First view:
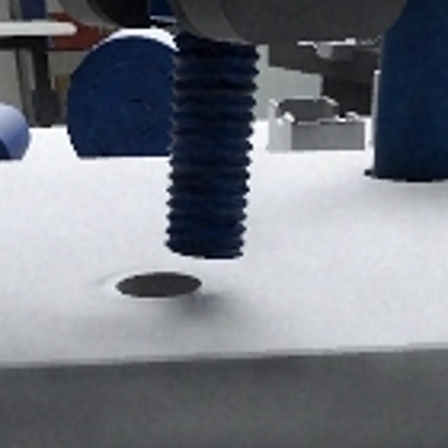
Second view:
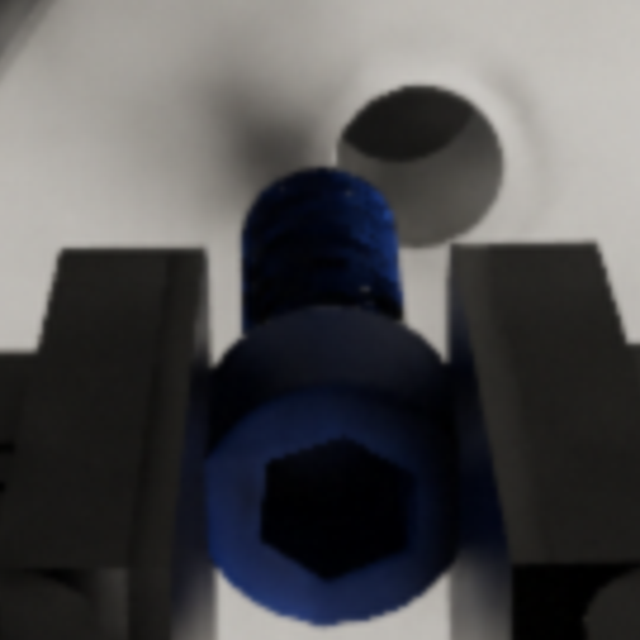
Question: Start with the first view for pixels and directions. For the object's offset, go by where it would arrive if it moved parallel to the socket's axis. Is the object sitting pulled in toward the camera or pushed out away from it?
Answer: Pulled in toward the camera, 3.3 mm.

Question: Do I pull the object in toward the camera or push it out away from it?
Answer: Push it out away from the camera, 3.3 mm.

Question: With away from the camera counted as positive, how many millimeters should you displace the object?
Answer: 3.3 mm

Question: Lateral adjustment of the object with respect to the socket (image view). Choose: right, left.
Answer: Left

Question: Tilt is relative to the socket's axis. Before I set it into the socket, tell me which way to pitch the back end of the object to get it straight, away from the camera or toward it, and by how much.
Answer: Toward the camera by 2.8°

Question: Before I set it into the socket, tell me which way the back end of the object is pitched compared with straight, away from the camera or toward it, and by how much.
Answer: Away from the camera by 2.8°

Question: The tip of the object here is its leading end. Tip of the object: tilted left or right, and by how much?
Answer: Left by 5.9°

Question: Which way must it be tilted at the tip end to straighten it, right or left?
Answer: right
